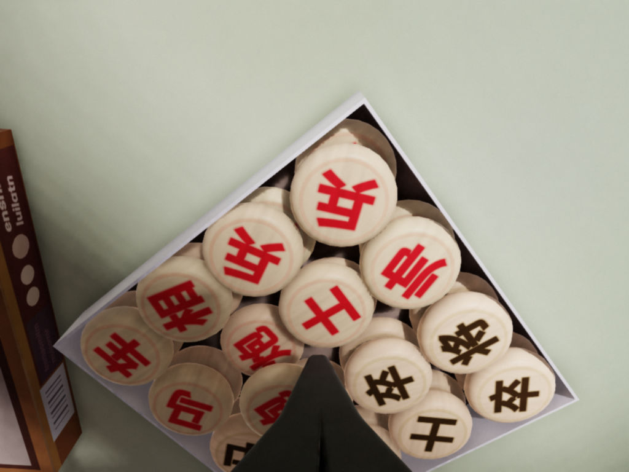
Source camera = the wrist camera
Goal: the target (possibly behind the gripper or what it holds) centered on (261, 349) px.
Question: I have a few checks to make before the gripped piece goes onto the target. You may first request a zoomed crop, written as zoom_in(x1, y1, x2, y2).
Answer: zoom_in(190, 272, 390, 472)
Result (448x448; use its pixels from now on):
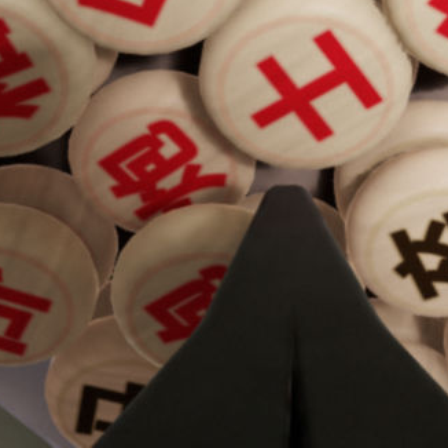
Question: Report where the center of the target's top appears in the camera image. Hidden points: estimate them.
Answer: (159, 173)
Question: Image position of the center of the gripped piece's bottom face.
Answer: (216, 269)
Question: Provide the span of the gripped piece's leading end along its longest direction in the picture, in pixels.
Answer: 187
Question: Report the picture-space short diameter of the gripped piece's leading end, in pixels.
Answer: 139
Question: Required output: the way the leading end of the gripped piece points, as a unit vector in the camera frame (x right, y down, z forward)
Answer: [0.02, -0.42, 0.91]
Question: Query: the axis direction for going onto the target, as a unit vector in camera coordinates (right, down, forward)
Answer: [0.02, -0.41, 0.91]
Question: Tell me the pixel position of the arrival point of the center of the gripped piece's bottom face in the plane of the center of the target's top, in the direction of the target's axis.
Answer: (221, 224)
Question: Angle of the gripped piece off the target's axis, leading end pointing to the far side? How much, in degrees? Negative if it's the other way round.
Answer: -0.7
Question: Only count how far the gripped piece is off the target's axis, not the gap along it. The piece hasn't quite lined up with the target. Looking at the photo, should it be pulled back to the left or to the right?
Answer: It should be pulled back to the left.
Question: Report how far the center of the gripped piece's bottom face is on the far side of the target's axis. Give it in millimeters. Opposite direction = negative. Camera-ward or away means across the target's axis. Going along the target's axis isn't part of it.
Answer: 7.5
